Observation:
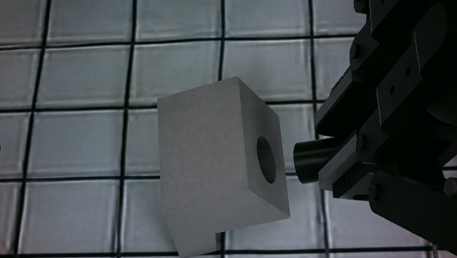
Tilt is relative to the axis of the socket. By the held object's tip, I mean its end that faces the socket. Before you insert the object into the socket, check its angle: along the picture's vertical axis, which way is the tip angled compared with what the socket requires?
Up
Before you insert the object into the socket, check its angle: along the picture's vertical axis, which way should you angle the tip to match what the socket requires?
Down
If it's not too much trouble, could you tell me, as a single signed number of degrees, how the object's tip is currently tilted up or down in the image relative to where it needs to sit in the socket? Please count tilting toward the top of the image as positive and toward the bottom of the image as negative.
+4°
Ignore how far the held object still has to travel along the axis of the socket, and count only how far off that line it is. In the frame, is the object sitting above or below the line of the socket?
Below
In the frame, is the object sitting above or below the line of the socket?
Below
